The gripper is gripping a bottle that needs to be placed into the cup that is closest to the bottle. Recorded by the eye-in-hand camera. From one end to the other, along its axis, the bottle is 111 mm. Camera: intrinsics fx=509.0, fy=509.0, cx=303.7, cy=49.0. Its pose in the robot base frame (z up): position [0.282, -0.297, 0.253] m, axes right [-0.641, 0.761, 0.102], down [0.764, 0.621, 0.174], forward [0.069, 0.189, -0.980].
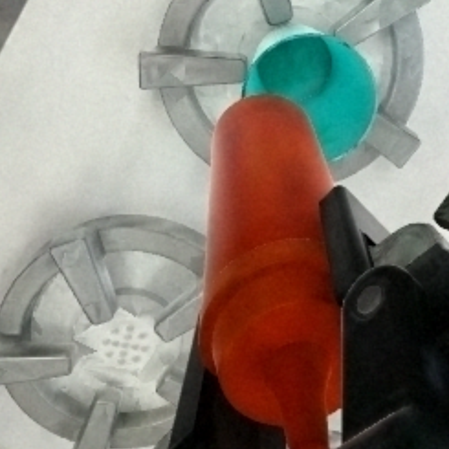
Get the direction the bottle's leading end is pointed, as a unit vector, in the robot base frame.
[-0.03, -0.06, -1.00]
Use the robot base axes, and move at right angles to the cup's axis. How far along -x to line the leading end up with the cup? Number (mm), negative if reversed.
20.8
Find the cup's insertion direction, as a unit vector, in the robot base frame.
[0.00, 0.00, -1.00]
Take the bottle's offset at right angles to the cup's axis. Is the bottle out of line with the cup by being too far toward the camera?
No
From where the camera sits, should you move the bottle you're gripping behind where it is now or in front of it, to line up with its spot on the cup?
In front
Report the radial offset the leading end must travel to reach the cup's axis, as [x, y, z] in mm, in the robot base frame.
[-20.8, 4.2, 0.0]
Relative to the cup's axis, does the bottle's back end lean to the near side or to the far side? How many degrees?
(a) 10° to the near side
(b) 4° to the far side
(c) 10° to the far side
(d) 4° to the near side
b
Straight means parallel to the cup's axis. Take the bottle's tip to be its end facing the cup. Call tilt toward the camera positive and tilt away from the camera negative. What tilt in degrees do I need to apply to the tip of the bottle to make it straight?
-4°
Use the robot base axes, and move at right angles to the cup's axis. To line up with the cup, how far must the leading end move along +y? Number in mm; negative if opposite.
4.2
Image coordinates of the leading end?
(263, 140)
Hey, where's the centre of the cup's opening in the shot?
(310, 101)
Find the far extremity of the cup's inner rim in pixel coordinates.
(323, 161)
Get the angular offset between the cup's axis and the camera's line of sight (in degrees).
17
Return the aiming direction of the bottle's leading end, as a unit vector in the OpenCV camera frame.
[-0.12, -0.23, 0.96]
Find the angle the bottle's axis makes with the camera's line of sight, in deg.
24
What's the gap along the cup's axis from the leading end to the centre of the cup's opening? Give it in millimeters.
1.7 mm
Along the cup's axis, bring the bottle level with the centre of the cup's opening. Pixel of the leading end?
(263, 138)
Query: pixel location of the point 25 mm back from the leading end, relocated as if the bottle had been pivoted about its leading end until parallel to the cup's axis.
(265, 169)
